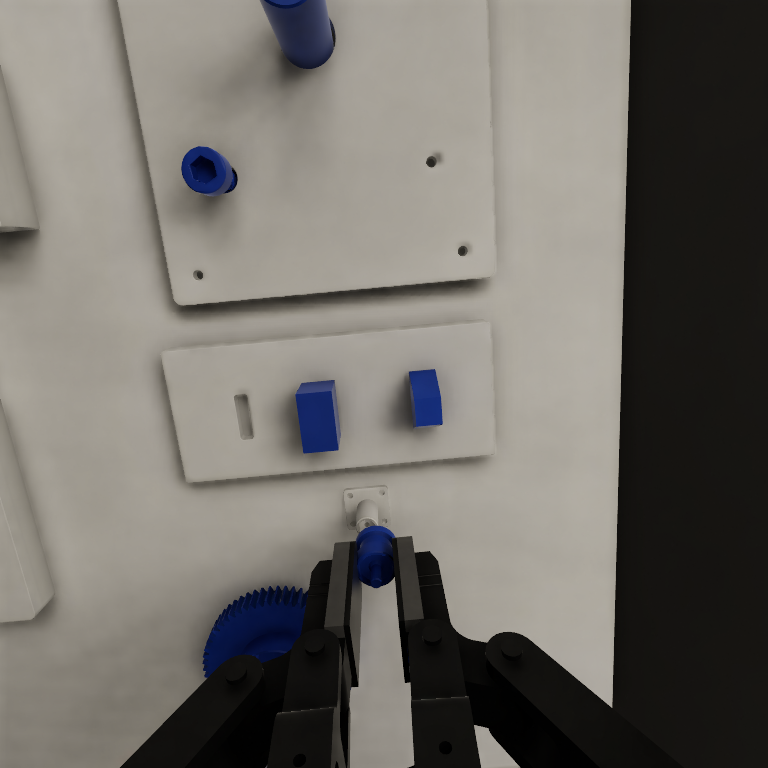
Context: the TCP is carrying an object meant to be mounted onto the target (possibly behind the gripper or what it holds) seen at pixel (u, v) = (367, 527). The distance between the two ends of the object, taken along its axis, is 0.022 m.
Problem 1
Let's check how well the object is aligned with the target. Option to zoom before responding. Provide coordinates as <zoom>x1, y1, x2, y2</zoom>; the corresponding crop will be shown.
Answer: <zoom>320, 490, 430, 600</zoom>
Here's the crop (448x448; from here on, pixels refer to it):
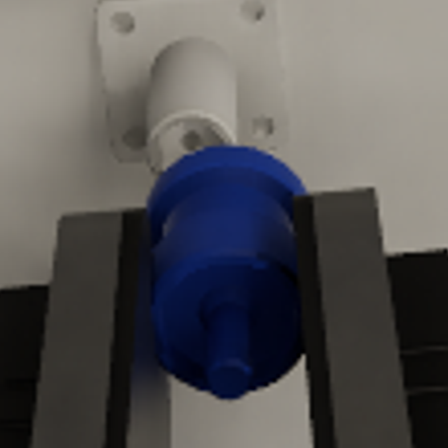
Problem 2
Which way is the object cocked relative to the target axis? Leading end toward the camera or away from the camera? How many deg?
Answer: toward, 1 deg
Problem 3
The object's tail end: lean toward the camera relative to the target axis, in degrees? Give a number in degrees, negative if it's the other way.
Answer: -1
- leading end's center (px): (228, 217)
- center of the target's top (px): (191, 154)
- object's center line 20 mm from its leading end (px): (229, 361)
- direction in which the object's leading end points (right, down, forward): [-0.02, -0.26, 0.97]
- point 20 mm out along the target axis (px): (190, 280)
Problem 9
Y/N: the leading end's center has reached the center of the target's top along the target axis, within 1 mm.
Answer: no
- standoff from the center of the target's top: 10.9 mm
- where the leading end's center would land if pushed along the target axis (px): (227, 152)
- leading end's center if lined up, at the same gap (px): (190, 219)
